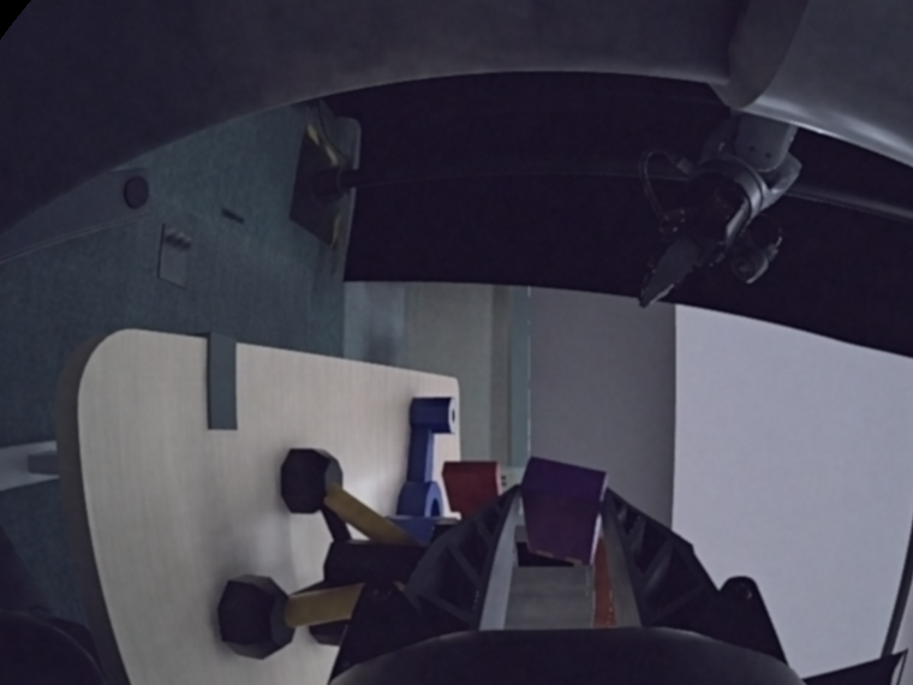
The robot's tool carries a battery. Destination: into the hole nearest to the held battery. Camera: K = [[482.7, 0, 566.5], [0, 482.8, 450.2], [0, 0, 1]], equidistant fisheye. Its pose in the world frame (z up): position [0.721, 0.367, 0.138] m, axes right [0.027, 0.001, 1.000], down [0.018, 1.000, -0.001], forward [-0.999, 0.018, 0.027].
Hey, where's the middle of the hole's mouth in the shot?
[544, 554]
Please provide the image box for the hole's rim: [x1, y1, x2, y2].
[513, 541, 574, 567]
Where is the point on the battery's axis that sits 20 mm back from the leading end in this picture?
[563, 522]
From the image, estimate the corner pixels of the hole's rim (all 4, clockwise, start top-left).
[515, 541], [573, 541], [574, 567], [513, 567]
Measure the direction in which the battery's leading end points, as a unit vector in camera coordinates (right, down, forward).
[-0.01, 0.57, 0.82]
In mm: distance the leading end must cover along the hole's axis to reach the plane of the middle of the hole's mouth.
22 mm
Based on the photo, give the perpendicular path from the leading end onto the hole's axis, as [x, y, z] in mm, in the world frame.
[-8.7, -7.8, -7.6]
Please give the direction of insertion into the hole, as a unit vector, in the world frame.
[-0.67, 0.74, 0.00]
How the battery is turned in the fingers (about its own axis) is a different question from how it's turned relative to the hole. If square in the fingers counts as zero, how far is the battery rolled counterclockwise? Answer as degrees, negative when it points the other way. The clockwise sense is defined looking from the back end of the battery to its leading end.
-14
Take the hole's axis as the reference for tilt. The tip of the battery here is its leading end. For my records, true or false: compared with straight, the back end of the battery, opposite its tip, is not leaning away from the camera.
True
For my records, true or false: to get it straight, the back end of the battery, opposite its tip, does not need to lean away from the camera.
False
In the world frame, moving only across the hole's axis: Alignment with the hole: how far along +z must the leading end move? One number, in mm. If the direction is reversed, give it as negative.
-8
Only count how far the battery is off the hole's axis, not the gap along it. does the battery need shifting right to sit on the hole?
no
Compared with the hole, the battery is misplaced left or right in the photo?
Right
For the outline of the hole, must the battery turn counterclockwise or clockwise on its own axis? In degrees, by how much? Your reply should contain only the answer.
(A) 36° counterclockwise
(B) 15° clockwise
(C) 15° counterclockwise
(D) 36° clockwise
C
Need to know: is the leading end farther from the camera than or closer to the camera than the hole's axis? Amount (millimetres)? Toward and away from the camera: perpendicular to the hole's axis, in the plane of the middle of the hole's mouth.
12 mm closer
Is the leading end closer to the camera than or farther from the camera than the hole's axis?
Closer
